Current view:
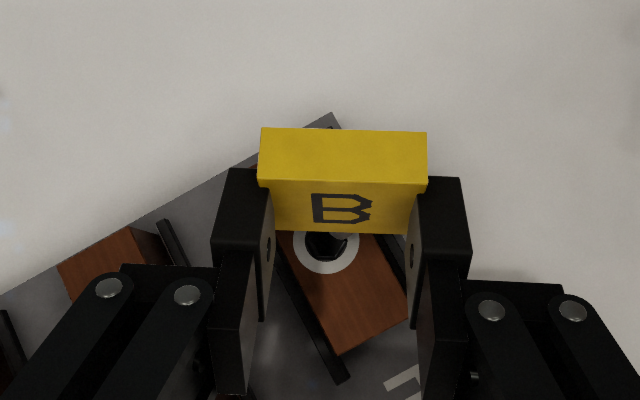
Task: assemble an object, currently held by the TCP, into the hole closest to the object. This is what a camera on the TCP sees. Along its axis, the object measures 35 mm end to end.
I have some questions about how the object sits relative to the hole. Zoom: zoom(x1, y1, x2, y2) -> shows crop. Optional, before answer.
zoom(260, 150, 400, 290)
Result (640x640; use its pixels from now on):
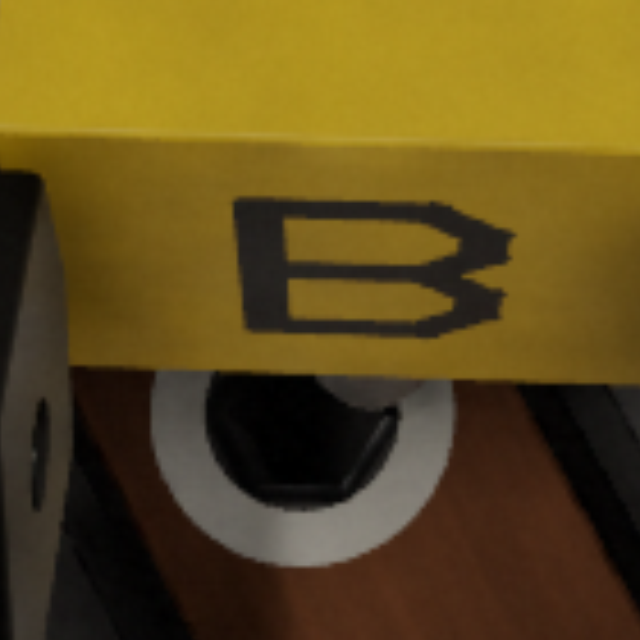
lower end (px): [371, 363]
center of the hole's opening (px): [302, 413]
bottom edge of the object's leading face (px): [371, 418]
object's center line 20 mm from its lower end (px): [374, 191]
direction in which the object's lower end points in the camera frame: [0.02, 0.37, 0.93]
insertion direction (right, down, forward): [0.11, 0.16, 0.98]
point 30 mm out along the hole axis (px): [220, 331]
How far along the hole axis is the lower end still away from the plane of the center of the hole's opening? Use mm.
Hard to tell from nearly end-on: about 0 to 5 mm. A look from the side would help.
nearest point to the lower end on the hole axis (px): [295, 407]
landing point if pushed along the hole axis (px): [376, 370]
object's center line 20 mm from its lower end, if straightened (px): [332, 302]
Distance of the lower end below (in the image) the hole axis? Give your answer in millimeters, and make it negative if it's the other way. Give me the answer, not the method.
-2
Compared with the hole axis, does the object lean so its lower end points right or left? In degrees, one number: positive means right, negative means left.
-5
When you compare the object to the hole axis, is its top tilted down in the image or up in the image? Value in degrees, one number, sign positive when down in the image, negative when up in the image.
-13
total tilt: 13°
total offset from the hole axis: 4 mm
